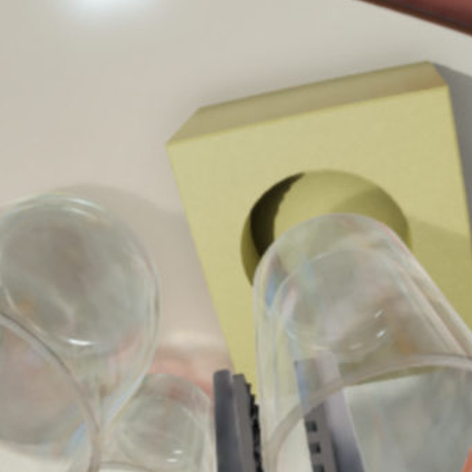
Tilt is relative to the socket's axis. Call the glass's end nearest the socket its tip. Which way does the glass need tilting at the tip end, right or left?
Right
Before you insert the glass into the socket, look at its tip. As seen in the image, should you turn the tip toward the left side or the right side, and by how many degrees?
The right side, 15.0 degrees
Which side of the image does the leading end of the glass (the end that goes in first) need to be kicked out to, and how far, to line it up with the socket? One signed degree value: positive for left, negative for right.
-15.0°
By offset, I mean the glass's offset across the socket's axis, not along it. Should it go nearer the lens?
Yes
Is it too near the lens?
No
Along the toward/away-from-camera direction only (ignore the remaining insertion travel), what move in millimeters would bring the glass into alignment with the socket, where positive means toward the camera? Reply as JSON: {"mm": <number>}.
{"mm": 3}
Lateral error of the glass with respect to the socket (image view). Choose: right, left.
Right
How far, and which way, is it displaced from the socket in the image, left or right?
2 mm right
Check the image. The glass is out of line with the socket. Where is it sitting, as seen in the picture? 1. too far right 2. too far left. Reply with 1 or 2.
1
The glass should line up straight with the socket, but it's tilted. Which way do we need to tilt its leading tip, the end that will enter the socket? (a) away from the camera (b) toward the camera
a
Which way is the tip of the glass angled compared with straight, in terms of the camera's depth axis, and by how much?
Toward the camera, 10.7°
